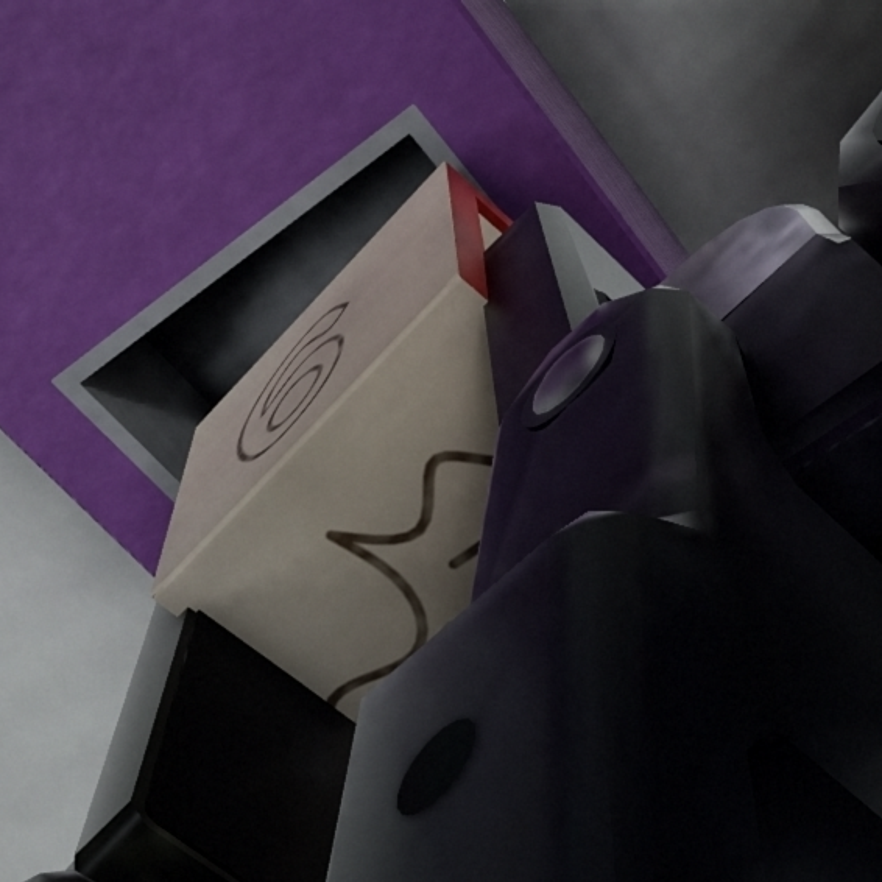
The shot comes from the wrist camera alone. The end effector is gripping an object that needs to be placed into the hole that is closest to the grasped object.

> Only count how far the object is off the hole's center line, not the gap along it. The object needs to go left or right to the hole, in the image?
Left
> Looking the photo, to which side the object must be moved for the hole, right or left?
Left
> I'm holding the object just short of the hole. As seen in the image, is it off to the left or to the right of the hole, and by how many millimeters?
To the right, 7 mm
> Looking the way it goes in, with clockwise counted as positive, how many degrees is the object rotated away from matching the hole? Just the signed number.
-10
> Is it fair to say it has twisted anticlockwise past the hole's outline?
Yes
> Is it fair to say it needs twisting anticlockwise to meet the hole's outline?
No
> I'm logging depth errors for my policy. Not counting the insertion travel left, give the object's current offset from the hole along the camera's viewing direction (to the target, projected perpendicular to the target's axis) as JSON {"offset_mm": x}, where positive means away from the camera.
{"offset_mm": -2}
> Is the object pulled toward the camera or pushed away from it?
pulled
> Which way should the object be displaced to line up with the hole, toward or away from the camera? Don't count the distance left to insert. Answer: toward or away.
away
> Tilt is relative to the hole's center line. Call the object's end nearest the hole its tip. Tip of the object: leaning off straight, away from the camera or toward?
Away
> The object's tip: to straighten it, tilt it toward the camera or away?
Toward, by 6°.
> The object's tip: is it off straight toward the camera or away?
Away, by 6°.
